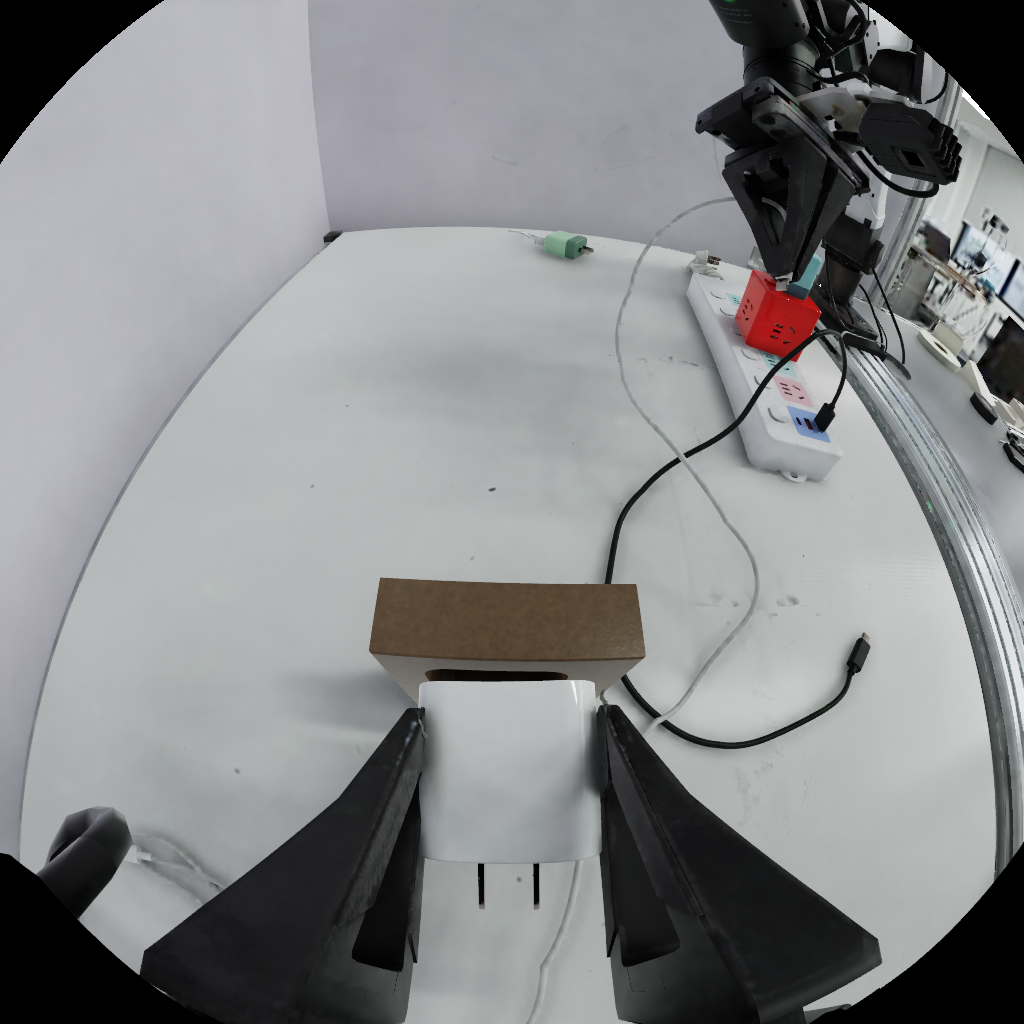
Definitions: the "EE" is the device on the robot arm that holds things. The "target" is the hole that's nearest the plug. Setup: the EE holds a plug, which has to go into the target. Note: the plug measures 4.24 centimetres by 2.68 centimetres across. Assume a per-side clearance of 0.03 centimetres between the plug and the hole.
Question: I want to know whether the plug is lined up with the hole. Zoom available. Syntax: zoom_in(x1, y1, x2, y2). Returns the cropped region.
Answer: zoom_in(220, 484, 760, 1024)
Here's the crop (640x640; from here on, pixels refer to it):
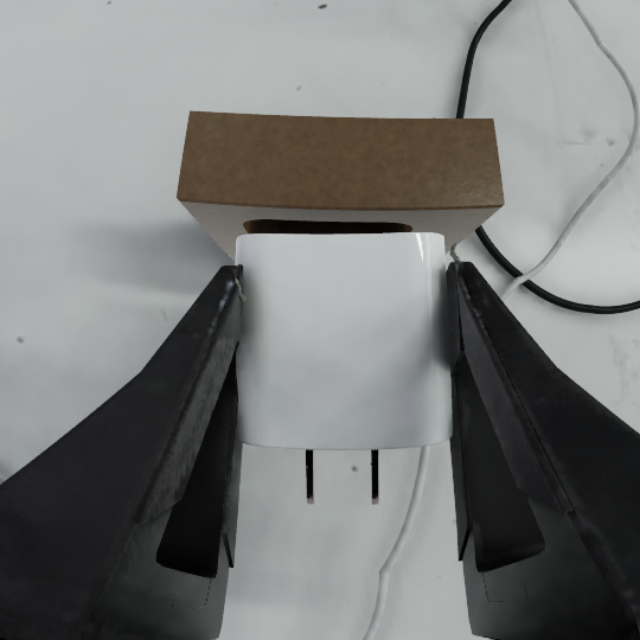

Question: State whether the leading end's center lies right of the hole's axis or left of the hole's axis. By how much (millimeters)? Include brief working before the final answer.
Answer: Leading end at (340, 243), hole at (327, 233)
Gap along the axis ≈ 7.6 mm
Pushed straight in, it lands at (340, 210)
Its miss has a component of 12.9 px right
Scale that way ≈ 4.18 px/mm
Offset = 12.9 / 4.18 = 3.1 mm
Answer: 3.1 mm right

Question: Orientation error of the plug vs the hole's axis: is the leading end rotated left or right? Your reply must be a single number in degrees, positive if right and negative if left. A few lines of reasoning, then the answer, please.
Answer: Leading end at (340, 243)
50 mm back along its center line: (342, 469)
If it were straight, that would be at (338, 473)
The difference has a component of 4.3 px right
At about 5.08 px/mm, that's 4.3 / 5.08 = 0.8 mm
Its tail end leans asin(0.8 / 50) = 1° that way, so its leading end points left
Answer: -1

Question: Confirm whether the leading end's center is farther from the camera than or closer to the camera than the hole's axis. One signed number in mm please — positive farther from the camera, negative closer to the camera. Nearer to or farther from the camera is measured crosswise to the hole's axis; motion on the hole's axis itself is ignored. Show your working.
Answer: Leading end at (340, 243), hole at (327, 233)
Gap along the axis ≈ 7.6 mm
Pushed straight in, it lands at (340, 210)
Its miss has a component of 23.5 px closer to the camera
Scale that way ≈ 0.98 px/mm
Offset = 23.5 / 0.98 = 24.0 mm
Answer: -24.0

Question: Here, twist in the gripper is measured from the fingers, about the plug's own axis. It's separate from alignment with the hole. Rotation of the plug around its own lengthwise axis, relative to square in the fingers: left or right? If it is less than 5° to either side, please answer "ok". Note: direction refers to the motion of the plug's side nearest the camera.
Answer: ok

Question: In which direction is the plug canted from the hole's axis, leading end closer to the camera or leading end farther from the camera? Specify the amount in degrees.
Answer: 3° closer

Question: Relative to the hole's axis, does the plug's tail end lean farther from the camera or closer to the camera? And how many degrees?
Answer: 3° farther

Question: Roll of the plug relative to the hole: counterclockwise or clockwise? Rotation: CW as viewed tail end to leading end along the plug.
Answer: Counterclockwise

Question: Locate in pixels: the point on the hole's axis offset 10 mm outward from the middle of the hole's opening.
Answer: (326, 270)

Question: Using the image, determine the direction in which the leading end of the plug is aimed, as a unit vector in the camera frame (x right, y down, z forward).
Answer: [-0.01, -0.85, 0.53]
